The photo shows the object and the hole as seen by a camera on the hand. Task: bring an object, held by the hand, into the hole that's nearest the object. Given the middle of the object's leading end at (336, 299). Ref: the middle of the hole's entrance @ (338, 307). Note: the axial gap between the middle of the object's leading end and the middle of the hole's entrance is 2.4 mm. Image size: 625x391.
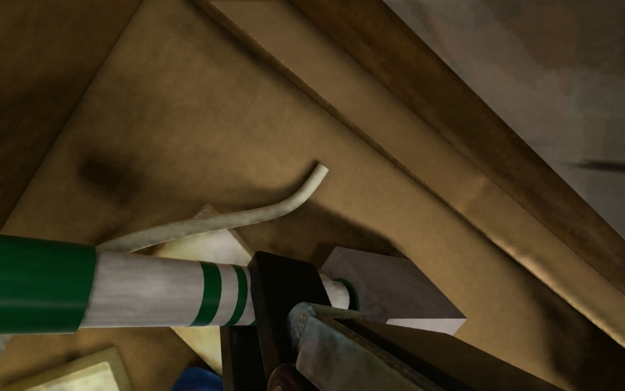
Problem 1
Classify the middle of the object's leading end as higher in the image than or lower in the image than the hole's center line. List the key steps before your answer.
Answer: Leading end at (336, 299), hole at (338, 307)
Gap along the axis ≈ 2.4 mm
Pushed straight in, it lands at (341, 299)
Its miss has a component of 7.6 px toward the top of the picture
Scale that way ≈ 2.75 px/mm
Offset = 7.6 / 2.75 = 2.8 mm
So: higher
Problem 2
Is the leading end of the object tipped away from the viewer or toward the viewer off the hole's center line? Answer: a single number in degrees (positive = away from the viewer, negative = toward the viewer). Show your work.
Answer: If it were straight, the object would be seen about 44° from end-on
It's seen about 45° from end-on
Its rear end leans 45 - 44 = 1° away from the viewer, so its leading end points toward the viewer
So: -1
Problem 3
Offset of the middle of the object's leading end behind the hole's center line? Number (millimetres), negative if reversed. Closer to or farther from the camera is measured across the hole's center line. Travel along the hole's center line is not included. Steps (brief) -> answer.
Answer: Leading end at (336, 299), hole at (338, 307)
Gap along the axis ≈ 2.4 mm
Pushed straight in, it lands at (341, 299)
Its miss has a component of 3.0 px toward the viewer
Scale that way ≈ 1.9 px/mm
Offset = 3.0 / 1.9 = 1.6 mm
So: -1.6
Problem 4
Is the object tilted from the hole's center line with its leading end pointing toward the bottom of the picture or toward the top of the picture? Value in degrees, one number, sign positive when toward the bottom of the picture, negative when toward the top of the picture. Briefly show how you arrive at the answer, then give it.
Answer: Leading end at (336, 299)
50 mm back along its center line: (213, 293)
If it were straight, that would be at (213, 293)
The difference has a component of 0.0 px toward the bottom of the picture
At about 3.67 px/mm, that's 0.0 / 3.67 = 0.0 mm
Its rear end leans asin(0.0 / 50) = 0° that way
So: 0
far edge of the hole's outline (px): (320, 306)
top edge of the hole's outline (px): (338, 281)
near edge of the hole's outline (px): (356, 308)
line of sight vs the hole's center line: 44°
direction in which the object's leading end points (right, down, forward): [0.75, 0.22, 0.63]
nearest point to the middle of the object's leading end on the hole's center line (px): (333, 306)
